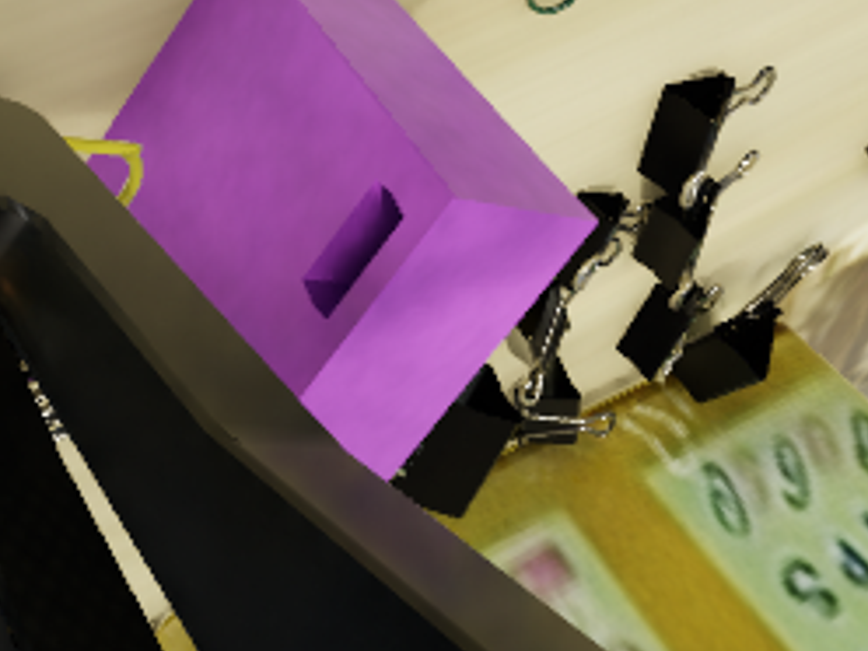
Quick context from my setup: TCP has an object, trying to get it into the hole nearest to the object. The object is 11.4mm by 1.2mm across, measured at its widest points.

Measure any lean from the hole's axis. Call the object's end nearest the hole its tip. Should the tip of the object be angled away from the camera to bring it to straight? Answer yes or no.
no

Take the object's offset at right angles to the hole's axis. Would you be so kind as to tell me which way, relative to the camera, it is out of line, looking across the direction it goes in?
Away from the camera

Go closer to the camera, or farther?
Closer.

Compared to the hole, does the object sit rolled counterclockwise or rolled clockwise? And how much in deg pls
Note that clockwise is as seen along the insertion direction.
3° counterclockwise
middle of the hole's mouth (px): (351, 249)
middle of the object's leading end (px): (133, 193)
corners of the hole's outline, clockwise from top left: (378, 175), (407, 213), (324, 323), (299, 282)

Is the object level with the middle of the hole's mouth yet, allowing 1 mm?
no
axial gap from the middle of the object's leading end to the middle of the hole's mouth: 28.1 mm
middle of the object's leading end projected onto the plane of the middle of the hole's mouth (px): (336, 220)
